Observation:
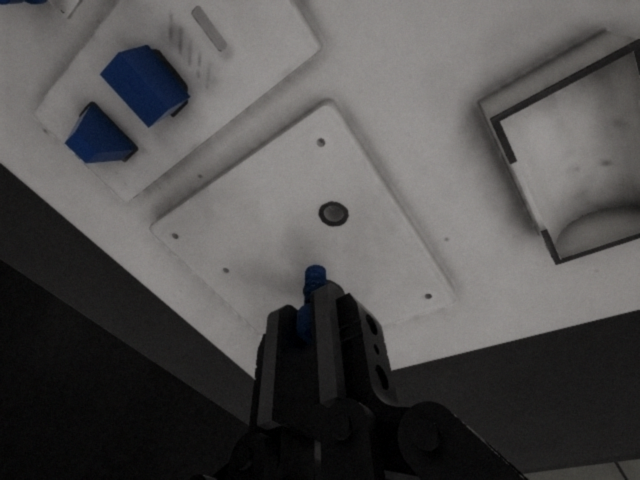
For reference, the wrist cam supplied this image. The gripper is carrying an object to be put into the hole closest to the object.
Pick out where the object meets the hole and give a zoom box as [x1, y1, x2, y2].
[240, 160, 390, 310]
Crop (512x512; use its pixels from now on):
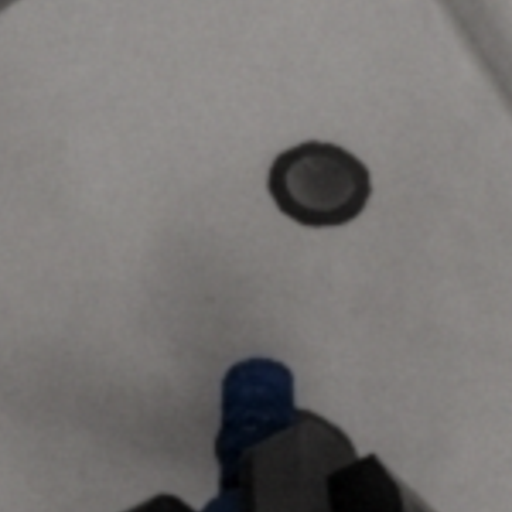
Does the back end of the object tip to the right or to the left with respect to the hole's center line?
Right
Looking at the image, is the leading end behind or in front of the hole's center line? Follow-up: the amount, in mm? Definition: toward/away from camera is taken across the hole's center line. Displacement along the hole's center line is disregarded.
7.8 mm behind
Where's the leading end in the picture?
[258, 380]
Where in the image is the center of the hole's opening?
[319, 185]
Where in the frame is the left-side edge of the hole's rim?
[285, 176]
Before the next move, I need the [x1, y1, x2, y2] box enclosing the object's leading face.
[222, 354, 293, 405]
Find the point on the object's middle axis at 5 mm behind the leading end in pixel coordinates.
[258, 413]
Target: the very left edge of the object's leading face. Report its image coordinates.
[222, 376]
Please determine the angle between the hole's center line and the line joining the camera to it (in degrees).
33
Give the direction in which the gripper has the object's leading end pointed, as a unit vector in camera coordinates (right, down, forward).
[-0.01, -0.64, 0.77]
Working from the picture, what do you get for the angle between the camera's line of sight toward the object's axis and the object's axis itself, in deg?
45
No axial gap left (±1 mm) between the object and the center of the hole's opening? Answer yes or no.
No
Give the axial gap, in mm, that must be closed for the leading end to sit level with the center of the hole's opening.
29.3 mm
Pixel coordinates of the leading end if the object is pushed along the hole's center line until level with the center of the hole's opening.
[298, 232]
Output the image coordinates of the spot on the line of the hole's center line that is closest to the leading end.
[280, 330]
